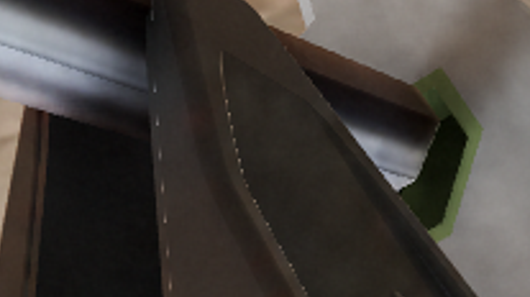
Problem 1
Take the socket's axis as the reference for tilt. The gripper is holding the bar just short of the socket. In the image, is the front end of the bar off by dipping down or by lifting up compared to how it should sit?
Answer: down
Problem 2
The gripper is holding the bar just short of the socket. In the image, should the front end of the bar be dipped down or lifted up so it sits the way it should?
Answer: up
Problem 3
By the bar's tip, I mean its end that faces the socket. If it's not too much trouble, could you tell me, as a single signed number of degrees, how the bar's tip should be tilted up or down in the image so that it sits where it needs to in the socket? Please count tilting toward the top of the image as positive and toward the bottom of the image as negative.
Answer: +5.9°
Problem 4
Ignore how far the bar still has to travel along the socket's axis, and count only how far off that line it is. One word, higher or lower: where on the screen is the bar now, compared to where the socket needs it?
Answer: higher
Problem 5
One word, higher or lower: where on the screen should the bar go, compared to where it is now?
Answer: lower
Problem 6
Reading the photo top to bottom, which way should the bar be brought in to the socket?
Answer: Toward the bottom
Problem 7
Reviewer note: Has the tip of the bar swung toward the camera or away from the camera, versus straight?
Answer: The tip has swung 3.3° toward the camera.
